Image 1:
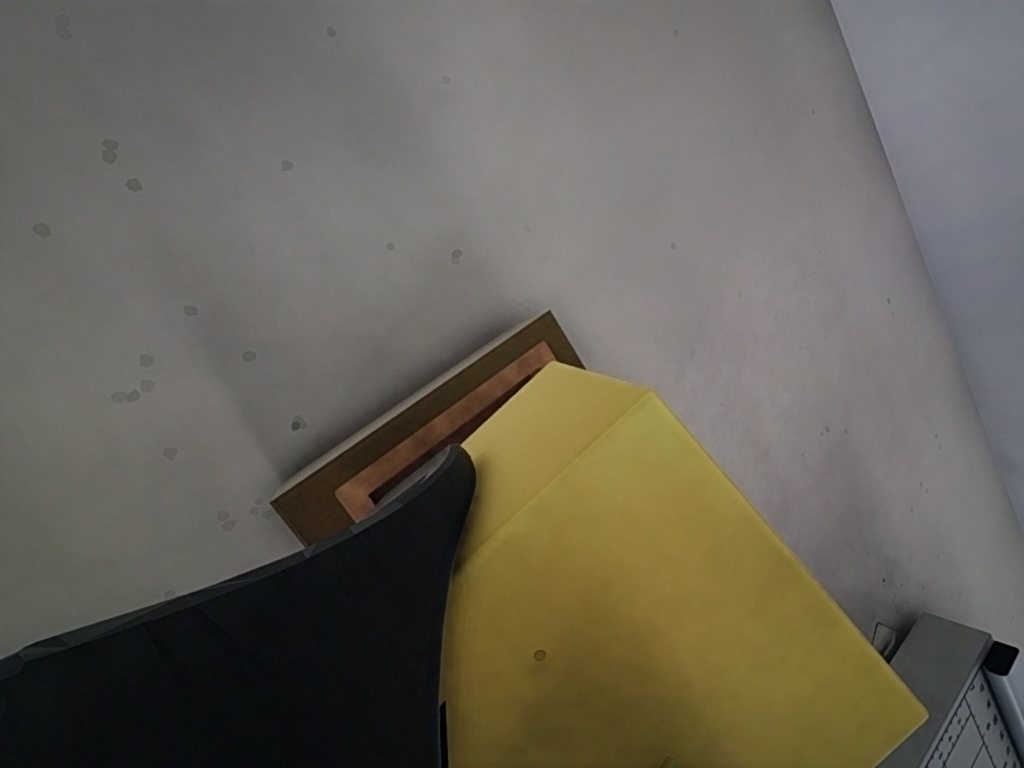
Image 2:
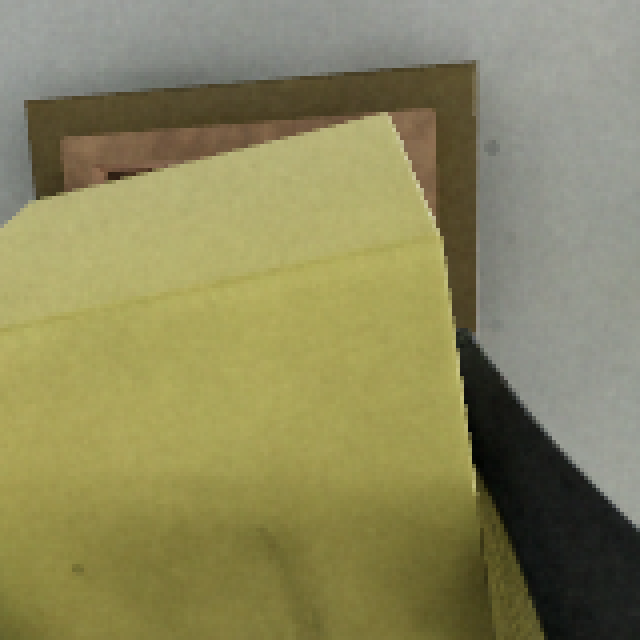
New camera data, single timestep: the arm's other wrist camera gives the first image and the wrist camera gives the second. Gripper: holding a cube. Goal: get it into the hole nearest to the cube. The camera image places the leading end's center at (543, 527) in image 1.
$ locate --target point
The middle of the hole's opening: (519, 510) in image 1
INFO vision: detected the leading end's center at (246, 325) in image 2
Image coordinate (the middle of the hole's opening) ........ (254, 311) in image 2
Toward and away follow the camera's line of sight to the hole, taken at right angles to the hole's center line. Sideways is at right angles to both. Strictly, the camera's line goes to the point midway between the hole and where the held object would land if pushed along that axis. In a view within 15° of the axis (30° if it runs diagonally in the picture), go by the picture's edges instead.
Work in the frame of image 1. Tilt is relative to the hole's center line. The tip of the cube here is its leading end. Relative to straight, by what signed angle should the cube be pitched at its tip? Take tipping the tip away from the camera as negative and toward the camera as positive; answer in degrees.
+10°
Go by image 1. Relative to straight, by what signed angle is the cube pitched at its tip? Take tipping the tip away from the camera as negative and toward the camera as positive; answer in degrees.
-10°
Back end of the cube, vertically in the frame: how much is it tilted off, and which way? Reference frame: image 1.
17°, down
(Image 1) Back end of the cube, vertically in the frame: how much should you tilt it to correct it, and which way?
17°, up
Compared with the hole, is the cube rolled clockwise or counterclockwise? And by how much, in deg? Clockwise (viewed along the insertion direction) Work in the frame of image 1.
Counterclockwise, 9°
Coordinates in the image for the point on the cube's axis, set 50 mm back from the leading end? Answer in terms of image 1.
(604, 680)
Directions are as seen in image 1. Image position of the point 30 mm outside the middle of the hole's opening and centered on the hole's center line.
(571, 537)
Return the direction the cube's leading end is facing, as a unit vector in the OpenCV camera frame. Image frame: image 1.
[-0.10, -0.11, 0.99]
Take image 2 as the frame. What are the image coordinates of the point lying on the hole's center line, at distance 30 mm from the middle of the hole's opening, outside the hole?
(240, 325)
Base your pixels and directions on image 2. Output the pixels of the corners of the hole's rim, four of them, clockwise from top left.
(91, 166), (405, 141), (411, 451), (119, 462)
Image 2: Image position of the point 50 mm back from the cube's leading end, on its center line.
(213, 501)
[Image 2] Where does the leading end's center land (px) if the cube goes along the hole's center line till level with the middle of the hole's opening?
(253, 316)
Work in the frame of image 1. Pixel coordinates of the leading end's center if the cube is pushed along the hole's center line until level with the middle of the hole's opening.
(515, 512)
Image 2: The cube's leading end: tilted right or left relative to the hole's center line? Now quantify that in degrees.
0°
